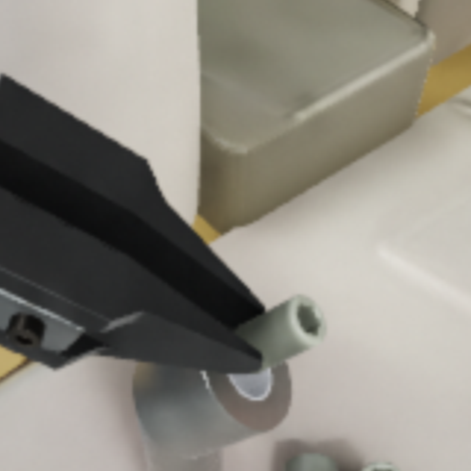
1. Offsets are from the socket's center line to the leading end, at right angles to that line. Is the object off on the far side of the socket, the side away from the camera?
No
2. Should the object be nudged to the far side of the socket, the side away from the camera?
Yes
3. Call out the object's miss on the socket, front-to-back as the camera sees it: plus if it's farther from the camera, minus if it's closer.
-4.3 mm
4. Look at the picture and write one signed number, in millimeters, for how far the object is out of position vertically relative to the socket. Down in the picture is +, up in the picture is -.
-3.4 mm
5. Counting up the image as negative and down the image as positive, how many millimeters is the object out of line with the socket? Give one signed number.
-3.4 mm
